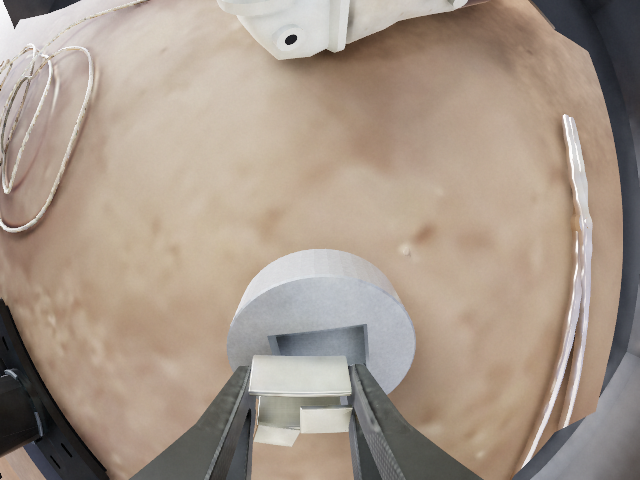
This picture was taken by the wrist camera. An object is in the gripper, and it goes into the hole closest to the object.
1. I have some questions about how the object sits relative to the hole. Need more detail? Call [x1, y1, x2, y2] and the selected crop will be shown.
[180, 260, 400, 480]
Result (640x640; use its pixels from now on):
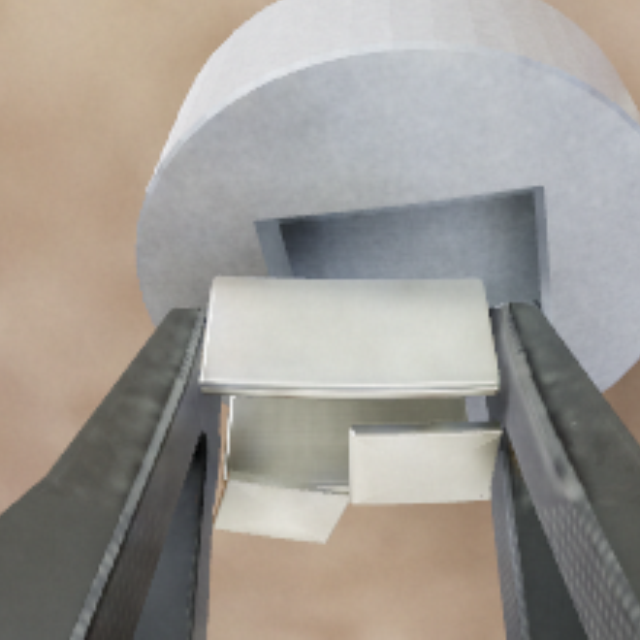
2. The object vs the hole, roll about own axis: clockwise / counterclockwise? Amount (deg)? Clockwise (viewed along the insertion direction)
Clockwise, 10 degrees
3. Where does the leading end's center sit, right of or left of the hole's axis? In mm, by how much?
Left, 8.8 mm
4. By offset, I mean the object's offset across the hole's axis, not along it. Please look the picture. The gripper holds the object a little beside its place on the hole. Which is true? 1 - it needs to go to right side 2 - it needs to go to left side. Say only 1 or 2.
1
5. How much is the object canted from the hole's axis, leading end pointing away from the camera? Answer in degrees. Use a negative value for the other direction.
-8
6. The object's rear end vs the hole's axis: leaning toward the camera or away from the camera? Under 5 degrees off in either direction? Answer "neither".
Away
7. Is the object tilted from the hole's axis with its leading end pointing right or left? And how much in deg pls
Left, 2 degrees
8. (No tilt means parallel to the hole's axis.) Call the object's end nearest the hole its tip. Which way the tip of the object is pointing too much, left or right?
It points too much to the left.
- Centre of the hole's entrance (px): (413, 295)
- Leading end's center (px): (347, 330)
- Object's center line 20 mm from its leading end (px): (349, 462)
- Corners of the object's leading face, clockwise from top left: (215, 267), (480, 269), (461, 378), (233, 377)
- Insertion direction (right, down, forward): [-0.03, -0.31, 0.95]
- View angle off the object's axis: 53 degrees
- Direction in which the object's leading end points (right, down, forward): [-0.06, -0.45, 0.89]
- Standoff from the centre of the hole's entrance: 7.5 mm
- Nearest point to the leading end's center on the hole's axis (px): (415, 332)
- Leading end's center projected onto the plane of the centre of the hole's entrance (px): (349, 293)
